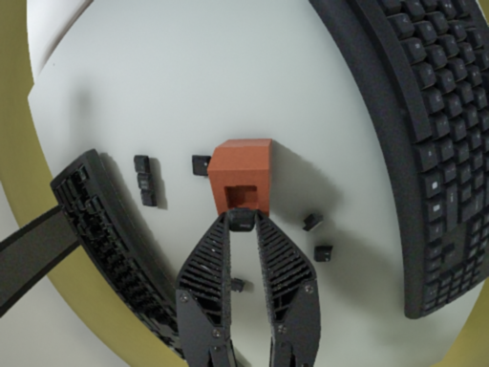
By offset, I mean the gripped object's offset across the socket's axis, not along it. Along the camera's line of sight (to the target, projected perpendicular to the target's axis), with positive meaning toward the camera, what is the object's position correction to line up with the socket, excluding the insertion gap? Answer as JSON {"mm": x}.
{"mm": 10.3}
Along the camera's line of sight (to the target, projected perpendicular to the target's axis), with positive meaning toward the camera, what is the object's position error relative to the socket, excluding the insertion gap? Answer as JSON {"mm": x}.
{"mm": -10.3}
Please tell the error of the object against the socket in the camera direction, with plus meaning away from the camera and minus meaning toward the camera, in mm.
+10.3 mm
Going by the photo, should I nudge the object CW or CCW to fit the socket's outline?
Nudge it 10° CCW.
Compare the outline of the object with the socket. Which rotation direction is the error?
Clockwise
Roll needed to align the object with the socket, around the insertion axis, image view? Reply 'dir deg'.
ccw 10
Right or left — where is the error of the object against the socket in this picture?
Right
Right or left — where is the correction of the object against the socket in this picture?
Left
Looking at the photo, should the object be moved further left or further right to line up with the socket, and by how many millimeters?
Further left, 1.1 mm
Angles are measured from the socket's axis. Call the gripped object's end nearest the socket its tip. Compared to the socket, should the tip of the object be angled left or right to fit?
Right.
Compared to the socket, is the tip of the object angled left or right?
Left.
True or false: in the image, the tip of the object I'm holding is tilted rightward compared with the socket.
False
